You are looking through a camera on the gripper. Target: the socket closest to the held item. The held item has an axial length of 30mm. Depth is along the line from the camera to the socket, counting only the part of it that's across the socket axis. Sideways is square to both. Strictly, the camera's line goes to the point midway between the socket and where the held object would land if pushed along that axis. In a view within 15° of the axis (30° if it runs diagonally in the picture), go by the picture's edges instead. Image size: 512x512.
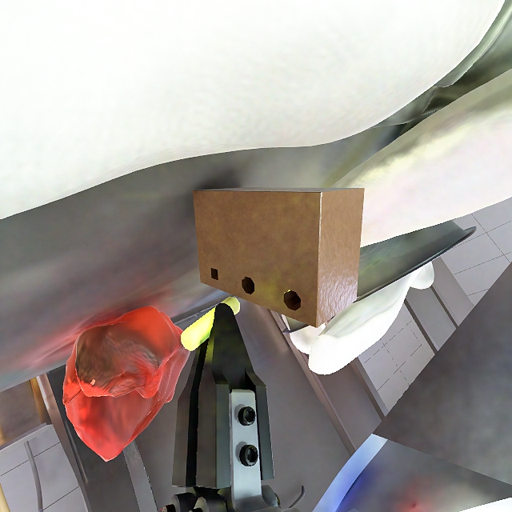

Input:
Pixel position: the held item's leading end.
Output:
(234, 303)
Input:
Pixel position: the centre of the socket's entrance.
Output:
(248, 285)
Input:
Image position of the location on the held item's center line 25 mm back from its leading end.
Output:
(195, 334)
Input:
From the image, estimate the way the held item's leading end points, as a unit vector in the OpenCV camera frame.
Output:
[0.56, -0.36, 0.75]
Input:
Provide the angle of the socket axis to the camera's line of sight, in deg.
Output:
50°
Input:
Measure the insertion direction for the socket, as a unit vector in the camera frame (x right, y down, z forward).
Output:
[0.69, -0.21, 0.69]
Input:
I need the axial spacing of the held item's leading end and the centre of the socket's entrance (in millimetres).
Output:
11.4 mm
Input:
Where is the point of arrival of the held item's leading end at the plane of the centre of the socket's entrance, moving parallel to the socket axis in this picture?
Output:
(251, 295)
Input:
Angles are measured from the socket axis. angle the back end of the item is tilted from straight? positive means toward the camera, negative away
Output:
+5°
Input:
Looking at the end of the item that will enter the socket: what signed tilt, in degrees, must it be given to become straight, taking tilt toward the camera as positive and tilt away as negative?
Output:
5°
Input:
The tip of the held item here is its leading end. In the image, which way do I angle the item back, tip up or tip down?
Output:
Tip down
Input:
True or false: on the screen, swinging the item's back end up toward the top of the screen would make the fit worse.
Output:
False
